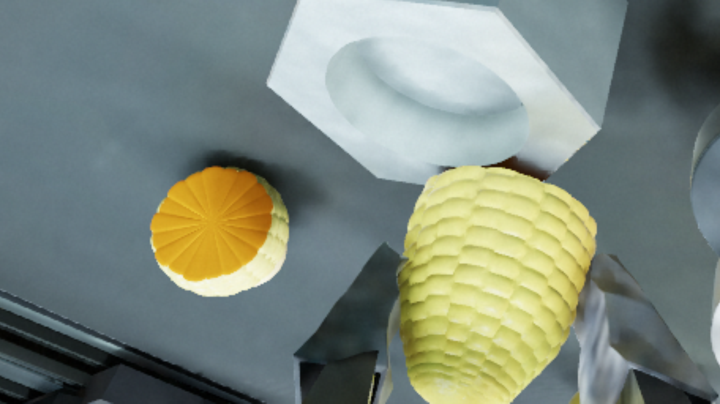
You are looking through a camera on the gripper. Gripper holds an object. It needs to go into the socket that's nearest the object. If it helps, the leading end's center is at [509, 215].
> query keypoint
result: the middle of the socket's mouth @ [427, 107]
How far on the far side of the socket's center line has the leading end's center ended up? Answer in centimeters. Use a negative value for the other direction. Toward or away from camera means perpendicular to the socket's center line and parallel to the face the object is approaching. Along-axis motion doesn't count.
2.21
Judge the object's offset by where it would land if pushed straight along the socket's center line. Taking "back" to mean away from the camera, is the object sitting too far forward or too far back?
too far back
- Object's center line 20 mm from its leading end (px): [484, 306]
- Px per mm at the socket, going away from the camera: 3.1
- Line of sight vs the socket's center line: 56°
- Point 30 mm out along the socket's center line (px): [369, 252]
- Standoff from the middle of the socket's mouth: 0.39 cm
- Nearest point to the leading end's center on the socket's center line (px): [420, 124]
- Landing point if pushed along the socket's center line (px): [513, 198]
